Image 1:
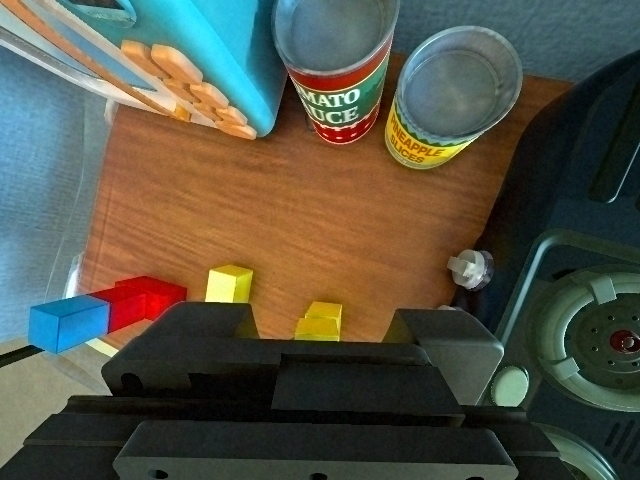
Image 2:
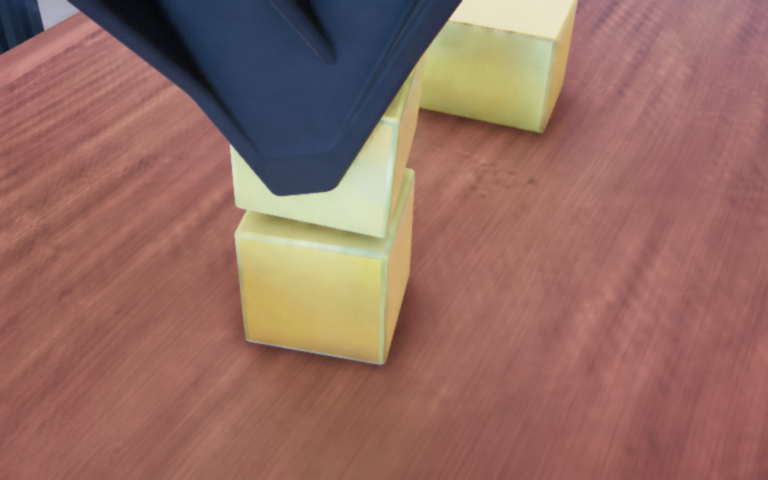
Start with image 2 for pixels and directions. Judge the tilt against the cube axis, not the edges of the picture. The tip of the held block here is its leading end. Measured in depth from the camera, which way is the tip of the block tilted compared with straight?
Away from the camera
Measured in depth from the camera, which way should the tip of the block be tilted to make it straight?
Toward the camera
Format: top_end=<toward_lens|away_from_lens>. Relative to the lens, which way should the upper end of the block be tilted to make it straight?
top_end=away_from_lens
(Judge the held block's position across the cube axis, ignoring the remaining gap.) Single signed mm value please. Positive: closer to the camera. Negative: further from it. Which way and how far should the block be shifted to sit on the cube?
2.6
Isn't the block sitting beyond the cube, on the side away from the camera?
Yes
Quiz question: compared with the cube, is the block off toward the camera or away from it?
Away from it
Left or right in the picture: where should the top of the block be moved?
Left
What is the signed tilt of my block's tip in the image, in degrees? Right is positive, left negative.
-2°
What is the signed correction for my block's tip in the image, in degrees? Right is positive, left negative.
2°
